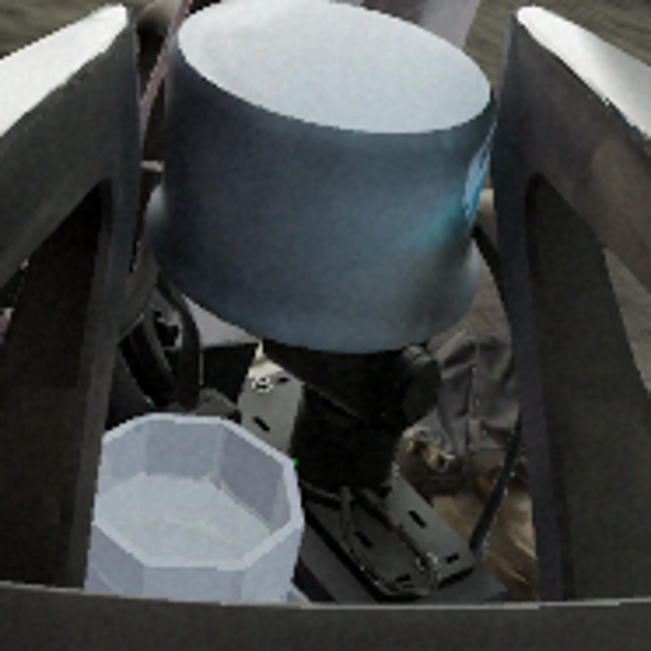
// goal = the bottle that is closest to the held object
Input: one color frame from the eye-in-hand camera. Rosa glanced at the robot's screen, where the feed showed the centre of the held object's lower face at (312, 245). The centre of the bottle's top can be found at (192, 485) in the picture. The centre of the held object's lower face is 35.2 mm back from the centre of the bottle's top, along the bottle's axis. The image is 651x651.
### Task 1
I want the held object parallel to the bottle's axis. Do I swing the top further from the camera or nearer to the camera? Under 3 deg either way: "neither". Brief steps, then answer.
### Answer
If it were straight, the held object would be seen about 62° from end-on
It's seen about 56° from end-on
Its top leans 62 - 56 = 6° nearer to the camera, so its bottom points further from the camera
=> further

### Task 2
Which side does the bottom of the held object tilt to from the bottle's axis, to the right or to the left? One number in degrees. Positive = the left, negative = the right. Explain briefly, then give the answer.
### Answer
Bottom at (312, 245)
20 mm back along its center line: (347, 67)
If it were straight, that would be at (352, 60)
The difference has a component of 4.5 px to the left
At about 10.74 px/mm, that's 4.5 / 10.74 = 0.4 mm
Its top leans asin(0.4 / 20) = 1° that way, so its bottom points to the right
=> -1

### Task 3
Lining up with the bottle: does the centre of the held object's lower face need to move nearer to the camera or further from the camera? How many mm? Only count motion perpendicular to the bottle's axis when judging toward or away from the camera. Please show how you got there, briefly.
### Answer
Bottom at (312, 245), bottle at (192, 485)
Gap along the axis ≈ 35.2 mm
Pushed straight on, it lands at (260, 498)
Its miss has a component of 0.8 px nearer to the camera
Scale that way ≈ 5.58 px/mm
Offset = 0.8 / 5.58 = 0.1 mm
=> further, 0.1 mm
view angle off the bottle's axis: 48 deg
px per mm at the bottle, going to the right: 8.4
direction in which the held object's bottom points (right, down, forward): [-0.19, 0.87, 0.46]
